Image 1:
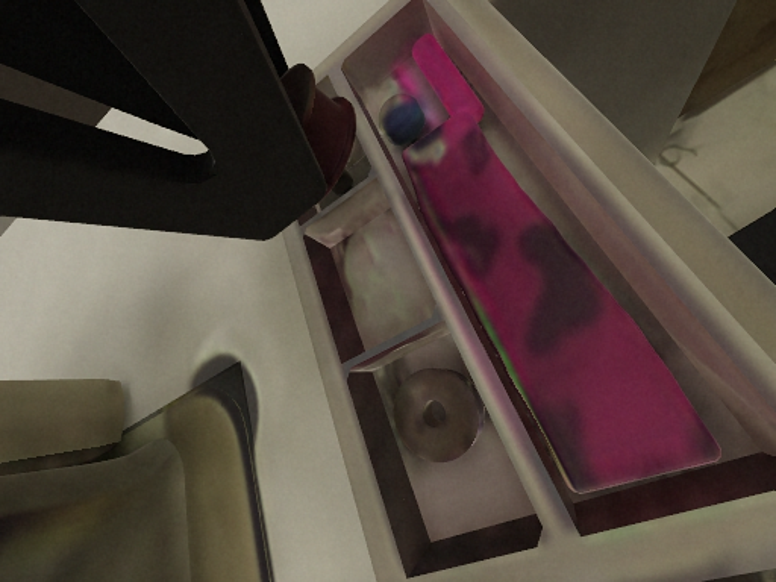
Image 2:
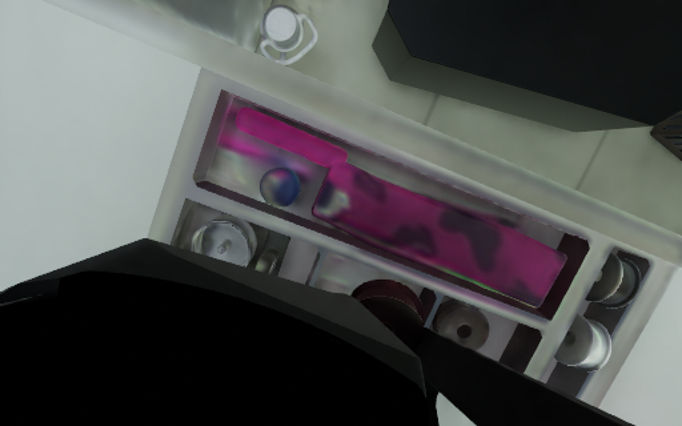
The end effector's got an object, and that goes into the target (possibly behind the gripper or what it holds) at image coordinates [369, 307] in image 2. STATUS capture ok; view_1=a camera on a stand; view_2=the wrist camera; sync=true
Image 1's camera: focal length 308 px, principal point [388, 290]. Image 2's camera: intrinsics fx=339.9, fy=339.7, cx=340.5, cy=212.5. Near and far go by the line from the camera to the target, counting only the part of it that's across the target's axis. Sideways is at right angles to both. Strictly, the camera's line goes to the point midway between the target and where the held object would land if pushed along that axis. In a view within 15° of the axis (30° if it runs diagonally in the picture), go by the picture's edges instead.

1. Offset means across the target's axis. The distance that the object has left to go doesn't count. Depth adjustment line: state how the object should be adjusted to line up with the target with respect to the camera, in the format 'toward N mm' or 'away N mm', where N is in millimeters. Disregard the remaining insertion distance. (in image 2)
away 13 mm

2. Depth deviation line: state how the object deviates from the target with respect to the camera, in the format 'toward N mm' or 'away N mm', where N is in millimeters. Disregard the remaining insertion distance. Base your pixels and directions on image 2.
toward 13 mm

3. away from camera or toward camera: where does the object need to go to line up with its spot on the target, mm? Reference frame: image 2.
away from camera, 13 mm

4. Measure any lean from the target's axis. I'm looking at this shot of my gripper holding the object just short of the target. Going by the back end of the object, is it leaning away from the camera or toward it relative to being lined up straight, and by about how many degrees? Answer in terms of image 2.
Away from the camera, 7°

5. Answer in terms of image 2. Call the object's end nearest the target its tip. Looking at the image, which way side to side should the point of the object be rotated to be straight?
Left

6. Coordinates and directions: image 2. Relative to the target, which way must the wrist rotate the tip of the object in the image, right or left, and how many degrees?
Left, 15 degrees

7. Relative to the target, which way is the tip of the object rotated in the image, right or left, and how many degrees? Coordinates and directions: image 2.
Right, 15 degrees

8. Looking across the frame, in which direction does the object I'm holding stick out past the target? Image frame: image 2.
To the right.

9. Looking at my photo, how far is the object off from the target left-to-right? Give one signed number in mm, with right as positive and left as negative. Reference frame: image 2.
+4 mm

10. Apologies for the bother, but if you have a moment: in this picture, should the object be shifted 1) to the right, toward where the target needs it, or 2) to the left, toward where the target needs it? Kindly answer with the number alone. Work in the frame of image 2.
2
